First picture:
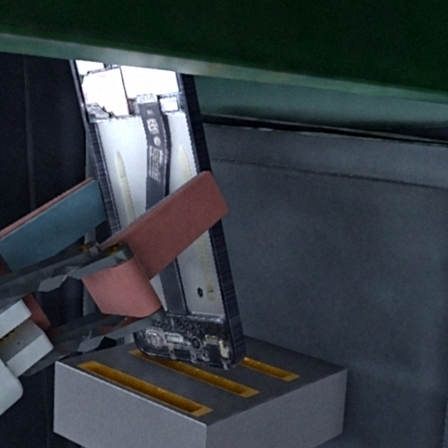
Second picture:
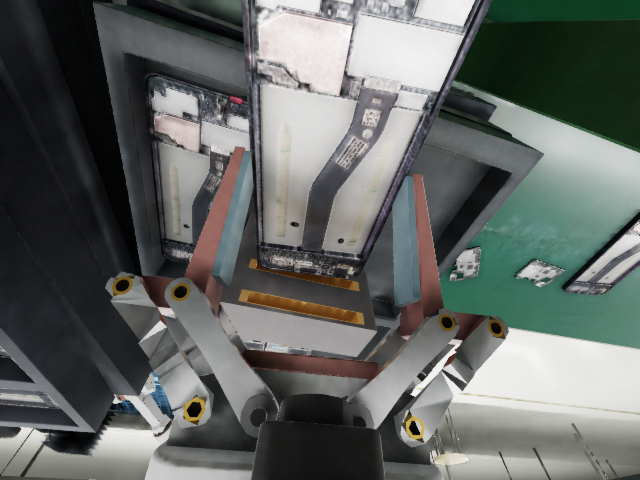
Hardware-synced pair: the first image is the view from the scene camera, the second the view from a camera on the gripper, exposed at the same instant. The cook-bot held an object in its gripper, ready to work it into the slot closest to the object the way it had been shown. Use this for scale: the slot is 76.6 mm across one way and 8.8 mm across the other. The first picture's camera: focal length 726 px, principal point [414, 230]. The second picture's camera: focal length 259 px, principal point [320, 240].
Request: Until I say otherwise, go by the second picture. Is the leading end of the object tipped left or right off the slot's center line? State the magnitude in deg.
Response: right, 6°
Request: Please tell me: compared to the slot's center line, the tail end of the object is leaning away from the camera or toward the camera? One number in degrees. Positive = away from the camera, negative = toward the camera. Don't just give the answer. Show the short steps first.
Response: If it were straight, the object would be seen about 46° from end-on
It's seen about 35° from end-on
Its tail end leans 46 - 35 = 11° toward the camera, so its leading end points away from the camera
Answer: -11
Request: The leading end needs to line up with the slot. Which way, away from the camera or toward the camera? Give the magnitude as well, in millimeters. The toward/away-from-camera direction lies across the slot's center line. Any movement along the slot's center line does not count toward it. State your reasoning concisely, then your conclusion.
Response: The second picture: leading end at [308, 270], slot at [306, 275]
The first picture: leading end at [190, 360], slot at [190, 371]
Let g be the gap along the axis, d the offset away from the second picture's camera, and s the offset to the right in the second picture
s ≈ 0.0 mm
In the second picture it looks 4.0 mm out along the axis: 0.71 g + 0.71 d = 4.0
In the first picture it looks 0.0 mm across the axis (right is positive): 0.88 d + 0.48 s = 0.0
Solving: g = 5.6 mm, d = 0.0 mm
Answer: 0.0 mm
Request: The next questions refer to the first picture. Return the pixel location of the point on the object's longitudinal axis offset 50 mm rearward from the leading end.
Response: [170, 265]
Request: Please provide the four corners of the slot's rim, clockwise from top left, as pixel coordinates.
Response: [133, 354], [147, 350], [252, 389], [239, 394]
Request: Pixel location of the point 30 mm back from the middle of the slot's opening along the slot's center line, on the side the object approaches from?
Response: [193, 313]
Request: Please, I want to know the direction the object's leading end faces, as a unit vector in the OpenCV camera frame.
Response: [0.13, 0.97, 0.22]
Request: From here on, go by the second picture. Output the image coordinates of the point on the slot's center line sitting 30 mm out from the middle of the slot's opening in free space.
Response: [318, 246]
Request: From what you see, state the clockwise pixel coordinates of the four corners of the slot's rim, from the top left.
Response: [257, 260], [352, 281], [353, 290], [255, 268]
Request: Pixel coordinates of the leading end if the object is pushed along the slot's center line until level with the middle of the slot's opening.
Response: [306, 275]
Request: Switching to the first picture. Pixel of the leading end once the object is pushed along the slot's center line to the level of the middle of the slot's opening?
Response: [190, 371]
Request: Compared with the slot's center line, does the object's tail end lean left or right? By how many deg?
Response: left, 13°
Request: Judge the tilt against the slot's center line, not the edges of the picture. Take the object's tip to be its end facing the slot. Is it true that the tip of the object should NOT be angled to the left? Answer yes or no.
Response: no
